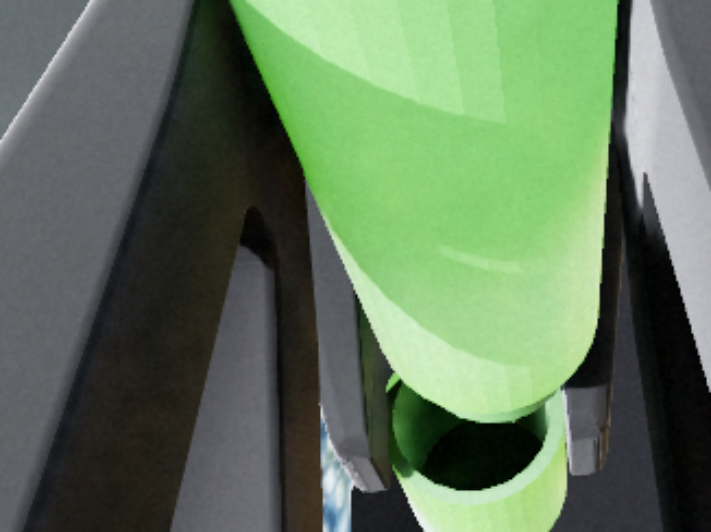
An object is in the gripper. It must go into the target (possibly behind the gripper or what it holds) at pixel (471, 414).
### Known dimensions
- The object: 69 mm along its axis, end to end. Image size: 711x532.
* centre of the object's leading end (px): (493, 346)
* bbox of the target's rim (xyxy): [394, 342, 549, 489]
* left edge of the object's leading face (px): (414, 362)
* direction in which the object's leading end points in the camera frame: [0.03, 0.36, 0.93]
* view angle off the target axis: 20.5 degrees
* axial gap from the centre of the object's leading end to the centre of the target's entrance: 13 mm
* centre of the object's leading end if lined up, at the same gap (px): (459, 364)
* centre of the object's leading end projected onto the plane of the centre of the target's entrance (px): (501, 397)
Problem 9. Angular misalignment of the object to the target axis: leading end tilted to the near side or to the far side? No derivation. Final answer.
far side
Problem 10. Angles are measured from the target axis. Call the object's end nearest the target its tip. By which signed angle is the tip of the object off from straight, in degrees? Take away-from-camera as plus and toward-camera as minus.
+3.8°
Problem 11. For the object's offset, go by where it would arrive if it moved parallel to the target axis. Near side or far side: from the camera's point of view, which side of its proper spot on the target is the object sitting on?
Far side
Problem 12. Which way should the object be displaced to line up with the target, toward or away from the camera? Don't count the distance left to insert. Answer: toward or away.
toward
